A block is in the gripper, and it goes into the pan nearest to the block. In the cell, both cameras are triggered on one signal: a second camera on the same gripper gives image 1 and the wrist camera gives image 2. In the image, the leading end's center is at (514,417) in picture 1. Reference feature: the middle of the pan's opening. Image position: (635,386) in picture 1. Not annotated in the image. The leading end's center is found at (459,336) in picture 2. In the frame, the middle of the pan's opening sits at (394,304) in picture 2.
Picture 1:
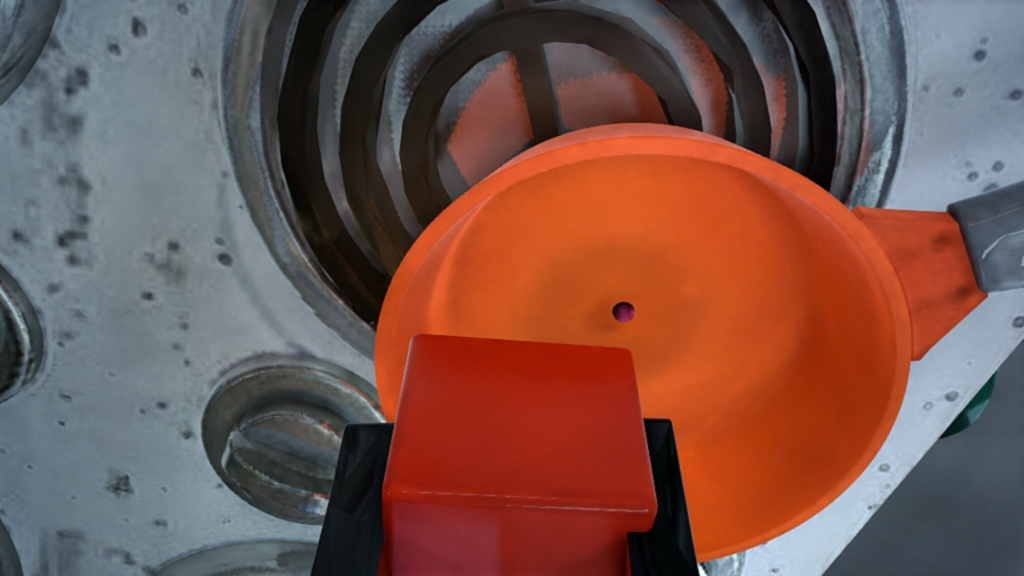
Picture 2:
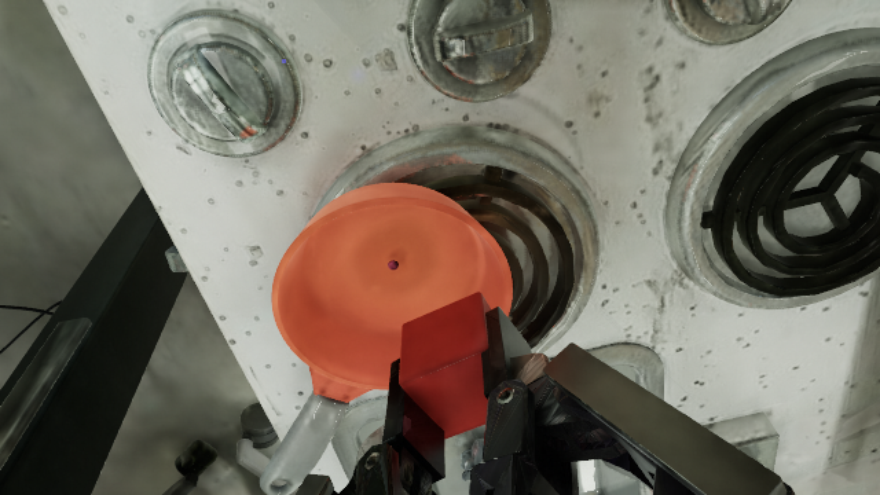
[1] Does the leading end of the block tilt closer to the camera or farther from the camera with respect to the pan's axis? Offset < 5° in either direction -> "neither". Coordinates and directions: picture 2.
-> neither
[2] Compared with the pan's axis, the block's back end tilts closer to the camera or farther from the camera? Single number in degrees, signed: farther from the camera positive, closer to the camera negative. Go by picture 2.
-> -1
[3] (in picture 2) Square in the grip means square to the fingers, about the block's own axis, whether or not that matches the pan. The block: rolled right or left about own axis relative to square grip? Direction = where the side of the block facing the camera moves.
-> right
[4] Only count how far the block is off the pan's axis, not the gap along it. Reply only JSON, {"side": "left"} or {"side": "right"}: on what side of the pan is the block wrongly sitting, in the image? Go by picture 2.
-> {"side": "right"}
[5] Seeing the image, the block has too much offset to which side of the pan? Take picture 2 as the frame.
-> The right
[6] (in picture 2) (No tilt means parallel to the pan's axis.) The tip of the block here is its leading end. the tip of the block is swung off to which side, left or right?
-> right
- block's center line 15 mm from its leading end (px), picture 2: (461,366)
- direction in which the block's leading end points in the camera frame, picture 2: [-0.02, -0.52, 0.85]
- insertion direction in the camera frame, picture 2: [-0.11, -0.53, 0.84]
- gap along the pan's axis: 22.6 mm
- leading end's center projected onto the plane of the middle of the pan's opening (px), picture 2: (451,297)
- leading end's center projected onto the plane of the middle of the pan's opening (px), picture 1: (525,332)
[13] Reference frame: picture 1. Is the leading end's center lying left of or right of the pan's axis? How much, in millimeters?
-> 18.9 mm left
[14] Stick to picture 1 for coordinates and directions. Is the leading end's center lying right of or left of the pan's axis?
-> left
